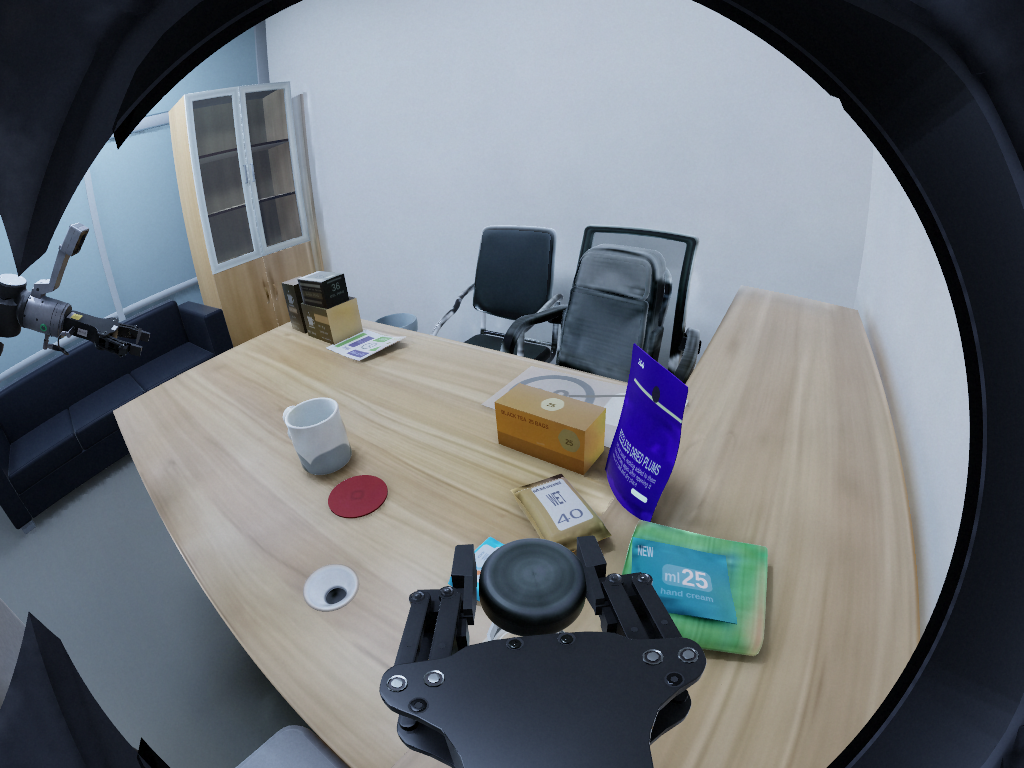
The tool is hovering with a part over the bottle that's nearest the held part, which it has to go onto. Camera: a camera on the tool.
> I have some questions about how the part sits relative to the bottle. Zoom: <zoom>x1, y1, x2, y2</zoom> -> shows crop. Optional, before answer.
<zoom>390, 490, 620, 720</zoom>
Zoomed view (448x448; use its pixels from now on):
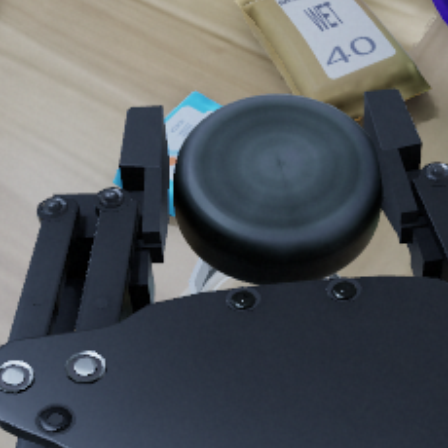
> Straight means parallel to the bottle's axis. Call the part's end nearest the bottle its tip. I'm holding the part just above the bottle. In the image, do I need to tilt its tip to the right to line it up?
Yes
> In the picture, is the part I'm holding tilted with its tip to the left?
Yes
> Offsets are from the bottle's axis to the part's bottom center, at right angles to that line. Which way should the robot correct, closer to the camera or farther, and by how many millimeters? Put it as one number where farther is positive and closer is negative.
+12 mm
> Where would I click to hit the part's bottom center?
x=277, y=201
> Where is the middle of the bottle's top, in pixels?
x=258, y=283
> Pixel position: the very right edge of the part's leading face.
x=379, y=194
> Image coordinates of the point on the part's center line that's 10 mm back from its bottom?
x=279, y=172
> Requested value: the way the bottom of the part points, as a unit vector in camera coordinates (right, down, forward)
[-0.01, 0.88, 0.48]
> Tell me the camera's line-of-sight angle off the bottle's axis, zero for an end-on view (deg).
29°
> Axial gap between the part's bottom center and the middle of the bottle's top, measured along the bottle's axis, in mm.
55 mm
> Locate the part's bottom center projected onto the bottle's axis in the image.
x=245, y=158
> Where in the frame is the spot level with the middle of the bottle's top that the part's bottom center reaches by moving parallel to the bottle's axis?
x=284, y=320
